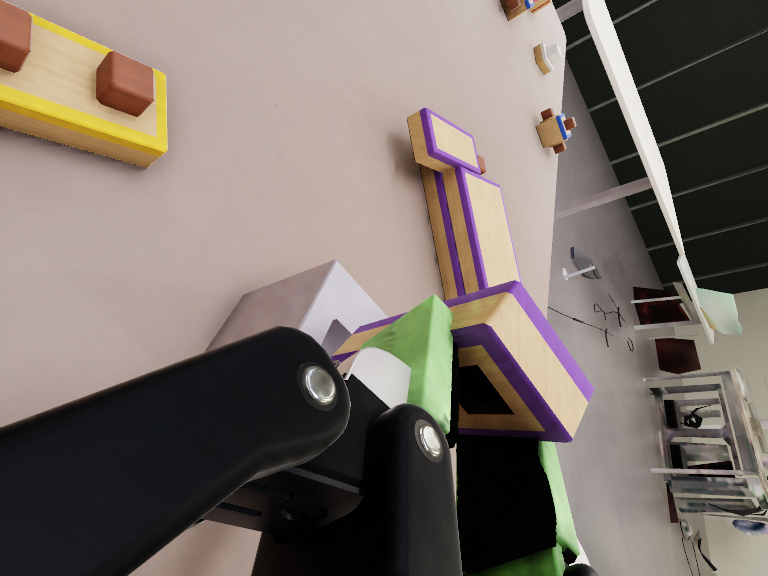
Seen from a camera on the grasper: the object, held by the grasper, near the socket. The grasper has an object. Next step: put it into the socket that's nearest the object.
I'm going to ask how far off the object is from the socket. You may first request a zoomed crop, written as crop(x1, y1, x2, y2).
crop(320, 60, 760, 500)
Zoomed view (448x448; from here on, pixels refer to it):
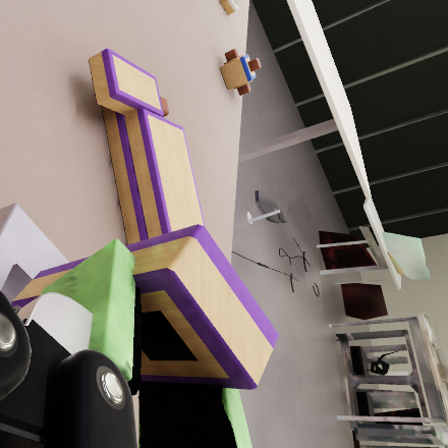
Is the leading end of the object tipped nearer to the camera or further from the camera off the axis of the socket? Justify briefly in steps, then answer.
If it were straight, the object would be seen about 49° from end-on
It's seen about 33° from end-on
Its rear end leans 49 - 33 = 16° nearer to the camera, so its leading end points further from the camera
Final answer: Further
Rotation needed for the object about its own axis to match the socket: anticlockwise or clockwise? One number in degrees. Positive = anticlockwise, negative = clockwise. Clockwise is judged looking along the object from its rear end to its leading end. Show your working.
Across its leading end, its midline runs from (24, 286) to (86, 361)
Matched to the socket, that would run from (17, 295) to (91, 351)
So it's rolled about 13° clockwise
Final answer: 13
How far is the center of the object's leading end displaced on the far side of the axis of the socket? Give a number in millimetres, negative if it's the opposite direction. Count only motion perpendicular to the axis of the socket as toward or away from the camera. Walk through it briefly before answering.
Leading end at (56, 324), socket at (37, 317)
Gap along the axis ≈ 7.5 mm
Pushed straight in, it lands at (38, 327)
Its miss has a component of 0.6 px nearer to the camera
Scale that way ≈ 2.14 px/mm
Offset = 0.6 / 2.14 = 0.3 mm
Final answer: -0.3
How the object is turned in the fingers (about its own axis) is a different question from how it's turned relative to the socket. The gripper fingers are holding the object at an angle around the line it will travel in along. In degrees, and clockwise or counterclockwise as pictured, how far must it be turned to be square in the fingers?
8 degrees, counterclockwise
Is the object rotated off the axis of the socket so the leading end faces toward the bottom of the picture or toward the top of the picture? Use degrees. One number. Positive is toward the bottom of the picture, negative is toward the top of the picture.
-1
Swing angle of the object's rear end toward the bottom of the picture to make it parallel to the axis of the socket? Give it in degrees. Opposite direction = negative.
-1
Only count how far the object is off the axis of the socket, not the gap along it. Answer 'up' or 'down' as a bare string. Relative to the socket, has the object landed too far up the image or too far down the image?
down
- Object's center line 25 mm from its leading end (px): (107, 319)
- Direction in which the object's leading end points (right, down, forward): [-0.56, 0.22, 0.80]
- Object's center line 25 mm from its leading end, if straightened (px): (124, 315)
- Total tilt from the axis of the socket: 16 degrees
